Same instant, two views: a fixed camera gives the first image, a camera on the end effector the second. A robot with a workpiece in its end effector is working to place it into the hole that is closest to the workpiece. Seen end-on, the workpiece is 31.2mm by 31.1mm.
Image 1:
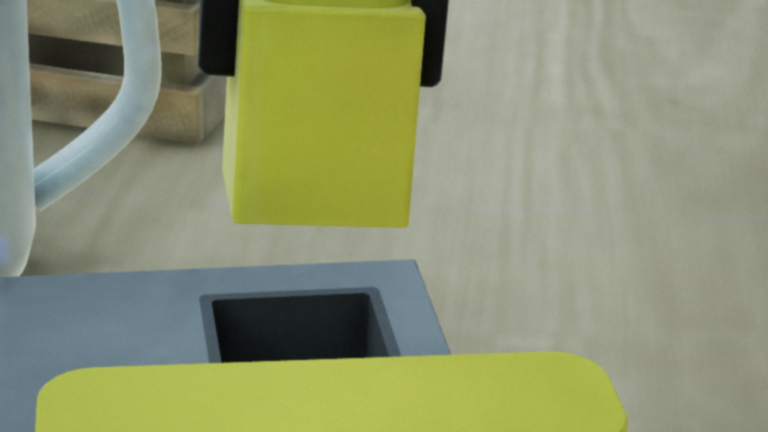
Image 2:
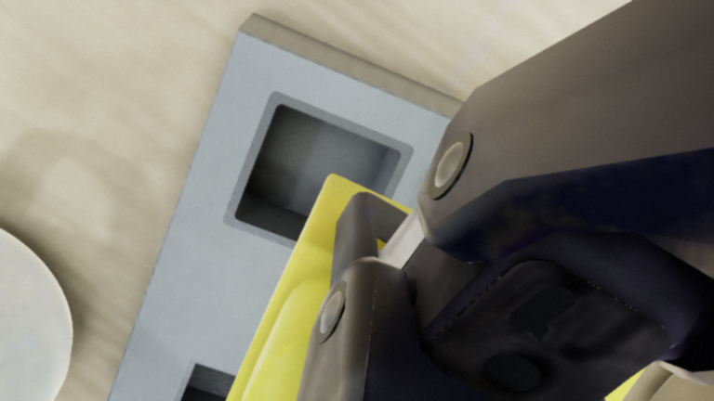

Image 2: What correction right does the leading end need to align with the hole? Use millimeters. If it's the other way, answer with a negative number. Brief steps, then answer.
Leading end at (369, 271), hole at (316, 185)
Gap along the axis ≈ 36.1 mm
Pushed straight in, it lands at (362, 203)
Its miss has a component of 45.4 px right
Scale that way ≈ 4.02 px/mm
Offset = 45.4 / 4.02 = 11.3 mm
Final answer: -11.3

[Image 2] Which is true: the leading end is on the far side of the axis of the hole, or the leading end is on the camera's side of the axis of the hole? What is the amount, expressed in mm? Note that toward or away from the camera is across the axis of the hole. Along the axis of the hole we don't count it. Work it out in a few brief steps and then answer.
Image 2: leading end at (369, 271), hole at (316, 185)
Image 1: leading end at (312, 197), hole at (300, 336)
Let g be the gap along the axis, d the offset away from image 2's camera, and s the offset to the right in image 2
s ≈ 11.3 mm
In image 2 it looks 16.4 mm out along the axis: 0.36 g + 0.93 d - 0.09 s = 16.4
In image 1 it looks 25.1 mm out along the axis: 0.87 g - 0.26 d - 0.43 s = 25.1
Solving: g = 35.9 mm, d = 4.8 mm
Final answer: 4.8 mm to the far side

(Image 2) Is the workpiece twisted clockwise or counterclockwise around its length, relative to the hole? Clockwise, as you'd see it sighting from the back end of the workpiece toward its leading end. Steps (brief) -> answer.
Across its leading end, its midline runs from (298, 239) to (438, 303)
Matched to the hole, that would run from (297, 241) to (439, 301)
So it's rolled about 2° clockwise
Final answer: Clockwise

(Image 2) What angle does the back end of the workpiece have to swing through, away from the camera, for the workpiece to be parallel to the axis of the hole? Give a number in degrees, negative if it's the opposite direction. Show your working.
Leading end at (369, 271)
10 mm back along its center line: (366, 291)
If it were straight, that would be at (371, 296)
The difference has a component of 4.9 px towards the camera
At about 4.67 px/mm, that's 4.9 / 4.67 = 1.0 mm
Its back end leans asin(1.0 / 10) = 6° that way, so its leading end points away from the camera
Final answer: 6

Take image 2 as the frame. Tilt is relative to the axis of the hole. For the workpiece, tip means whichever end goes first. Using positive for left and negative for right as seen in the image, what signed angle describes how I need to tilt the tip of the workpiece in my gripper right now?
5°

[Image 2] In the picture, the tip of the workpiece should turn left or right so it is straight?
left

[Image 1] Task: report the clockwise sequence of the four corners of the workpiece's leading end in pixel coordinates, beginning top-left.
(221, 169), (384, 174), (409, 228), (232, 224)

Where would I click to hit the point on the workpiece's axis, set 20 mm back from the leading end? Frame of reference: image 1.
(319, 91)

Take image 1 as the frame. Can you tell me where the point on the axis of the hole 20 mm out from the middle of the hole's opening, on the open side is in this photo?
(302, 245)

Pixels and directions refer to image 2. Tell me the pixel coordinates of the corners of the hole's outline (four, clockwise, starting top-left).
(278, 102), (403, 152), (351, 261), (232, 218)

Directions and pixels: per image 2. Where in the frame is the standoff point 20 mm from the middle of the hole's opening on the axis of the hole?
(314, 218)

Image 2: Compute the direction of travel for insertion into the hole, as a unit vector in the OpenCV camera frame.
[-0.03, -0.38, 0.93]

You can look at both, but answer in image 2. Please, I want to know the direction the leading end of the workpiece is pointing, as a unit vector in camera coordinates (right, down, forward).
[0.06, -0.28, 0.96]

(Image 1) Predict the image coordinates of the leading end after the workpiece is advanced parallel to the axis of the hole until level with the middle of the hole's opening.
(308, 368)

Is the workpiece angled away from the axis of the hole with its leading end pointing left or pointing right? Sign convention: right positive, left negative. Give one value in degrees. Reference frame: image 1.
-2

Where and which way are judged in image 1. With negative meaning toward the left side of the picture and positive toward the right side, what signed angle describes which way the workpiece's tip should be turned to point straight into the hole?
+2°

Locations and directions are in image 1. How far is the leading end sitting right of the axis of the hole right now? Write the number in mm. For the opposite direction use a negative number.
1.7

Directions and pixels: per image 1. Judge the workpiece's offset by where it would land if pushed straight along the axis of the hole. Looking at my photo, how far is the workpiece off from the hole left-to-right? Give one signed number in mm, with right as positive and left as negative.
+1.7 mm
